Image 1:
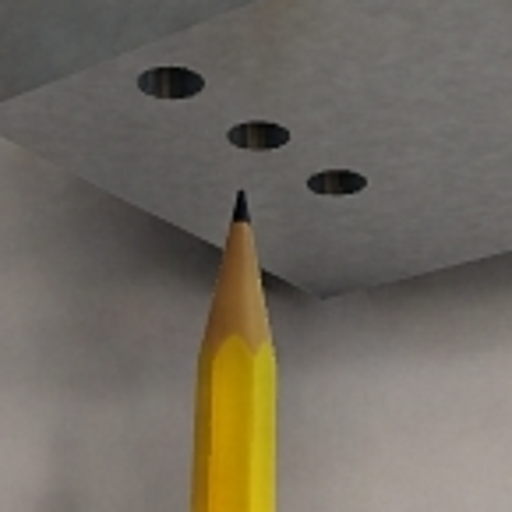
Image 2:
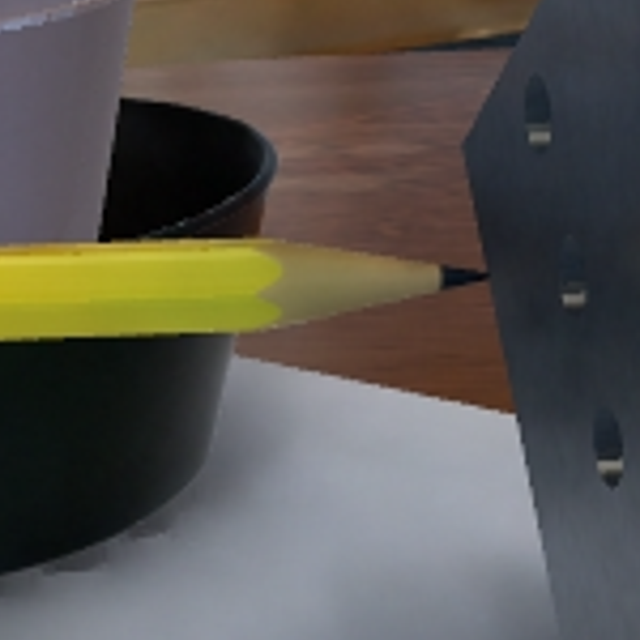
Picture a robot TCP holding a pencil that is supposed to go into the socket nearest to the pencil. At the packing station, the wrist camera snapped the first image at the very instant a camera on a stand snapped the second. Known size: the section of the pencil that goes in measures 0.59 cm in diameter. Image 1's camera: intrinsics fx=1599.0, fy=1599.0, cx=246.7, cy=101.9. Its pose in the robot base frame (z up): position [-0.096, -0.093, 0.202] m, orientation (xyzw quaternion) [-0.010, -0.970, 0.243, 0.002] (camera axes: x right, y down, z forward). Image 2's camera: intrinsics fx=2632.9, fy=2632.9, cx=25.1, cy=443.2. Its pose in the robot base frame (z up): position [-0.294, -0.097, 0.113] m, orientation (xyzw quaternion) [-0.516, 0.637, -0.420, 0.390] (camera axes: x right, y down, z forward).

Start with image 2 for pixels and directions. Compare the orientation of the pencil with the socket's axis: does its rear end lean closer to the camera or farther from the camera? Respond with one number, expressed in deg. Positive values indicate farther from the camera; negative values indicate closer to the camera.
0
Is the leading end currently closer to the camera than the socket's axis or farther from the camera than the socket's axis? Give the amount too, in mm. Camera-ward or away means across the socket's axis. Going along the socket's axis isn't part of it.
2 mm farther
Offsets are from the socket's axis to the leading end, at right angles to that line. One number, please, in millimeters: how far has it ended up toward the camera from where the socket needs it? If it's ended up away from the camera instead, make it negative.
-2 mm
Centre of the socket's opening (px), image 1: [258, 136]
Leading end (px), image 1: [241, 189]
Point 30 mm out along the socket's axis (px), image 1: [257, 410]
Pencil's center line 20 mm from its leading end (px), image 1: [236, 368]
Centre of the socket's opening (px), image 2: [572, 276]
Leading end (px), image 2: [490, 276]
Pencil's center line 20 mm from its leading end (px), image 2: [248, 284]
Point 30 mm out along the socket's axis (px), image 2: [209, 314]
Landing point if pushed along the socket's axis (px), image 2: [565, 268]
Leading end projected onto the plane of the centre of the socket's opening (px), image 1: [242, 135]
